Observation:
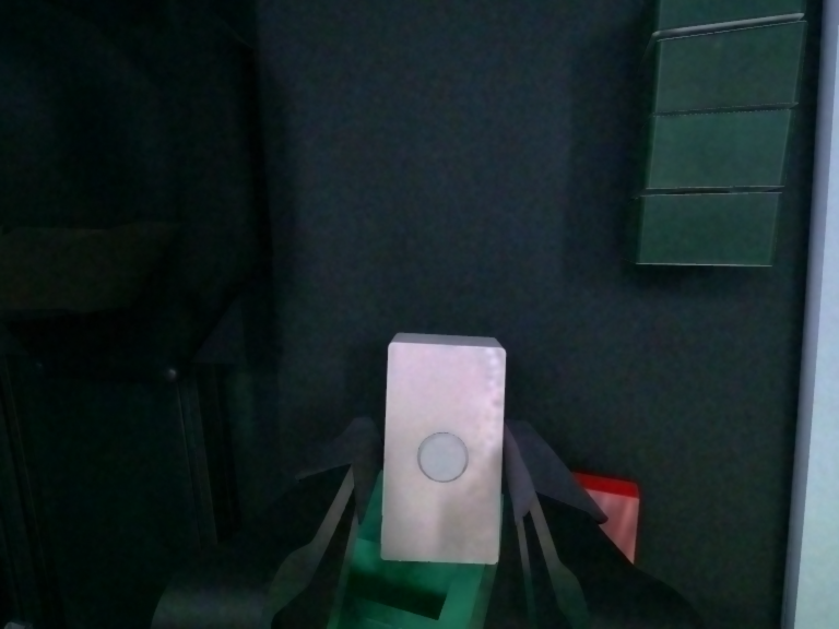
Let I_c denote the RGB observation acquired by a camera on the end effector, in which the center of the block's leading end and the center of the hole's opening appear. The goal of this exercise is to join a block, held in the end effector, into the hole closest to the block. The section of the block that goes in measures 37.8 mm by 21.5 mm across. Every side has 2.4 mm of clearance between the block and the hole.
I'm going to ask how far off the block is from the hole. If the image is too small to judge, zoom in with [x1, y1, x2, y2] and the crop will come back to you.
[130, 129, 630, 629]
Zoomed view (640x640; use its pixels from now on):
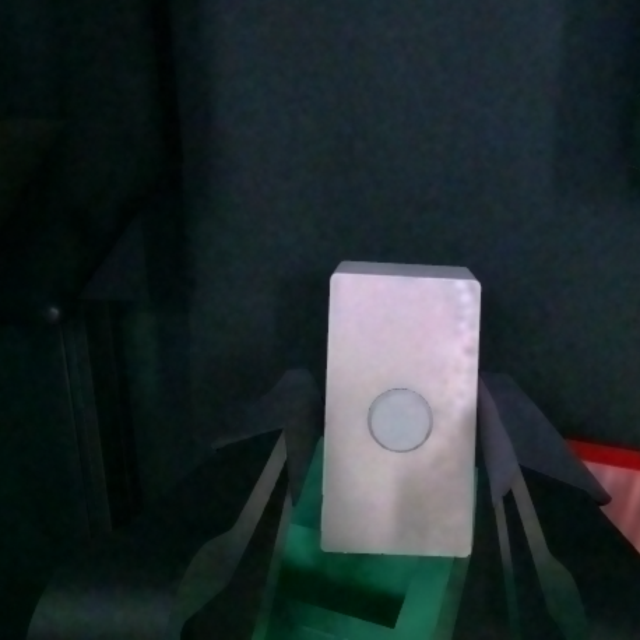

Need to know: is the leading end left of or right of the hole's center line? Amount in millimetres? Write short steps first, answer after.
Leading end at (393, 531), hole at (331, 568)
Gap along the axis ≈ 11.4 mm
Pushed straight in, it lands at (392, 569)
Its miss has a component of 60.4 px right
Scale that way ≈ 3.69 px/mm
Offset = 60.4 / 3.69 = 16.4 mm
Answer: Right, 16.4 mm

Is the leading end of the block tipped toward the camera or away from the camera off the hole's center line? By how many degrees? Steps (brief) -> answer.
Leading end at (393, 531)
50 mm back along its center line: (403, 349)
If it were straight, that would be at (400, 354)
The difference has a component of 5.2 px away from the camera
At about 1.43 px/mm, that's 5.2 / 1.43 = 3.6 mm
Its back end leans asin(3.6 / 50) = 4° that way, so its leading end points toward the camera
Answer: Toward, 4°

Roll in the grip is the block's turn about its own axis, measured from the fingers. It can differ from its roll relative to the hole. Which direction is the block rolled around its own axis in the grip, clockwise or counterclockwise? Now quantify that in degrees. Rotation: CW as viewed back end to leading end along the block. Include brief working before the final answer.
Across its leading end, its midline runs from (324, 526) to (462, 536)
Square in the fingers, that would run from (325, 525) to (462, 537)
So it's rolled about 2° counterclockwise
Answer: Counterclockwise, 2°

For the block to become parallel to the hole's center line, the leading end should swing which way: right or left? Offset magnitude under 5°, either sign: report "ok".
ok

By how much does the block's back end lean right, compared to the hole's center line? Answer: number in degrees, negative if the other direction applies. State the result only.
1

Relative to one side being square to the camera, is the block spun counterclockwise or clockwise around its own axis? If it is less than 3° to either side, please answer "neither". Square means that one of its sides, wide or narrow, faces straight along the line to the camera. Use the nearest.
neither

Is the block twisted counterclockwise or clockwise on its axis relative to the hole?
Counterclockwise

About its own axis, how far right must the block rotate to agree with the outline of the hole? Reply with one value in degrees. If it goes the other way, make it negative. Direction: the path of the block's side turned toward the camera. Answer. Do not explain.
-16

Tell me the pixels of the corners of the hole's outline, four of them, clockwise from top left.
(282, 521), (419, 555), (394, 629), (236, 582)

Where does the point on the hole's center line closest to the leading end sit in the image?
(332, 531)
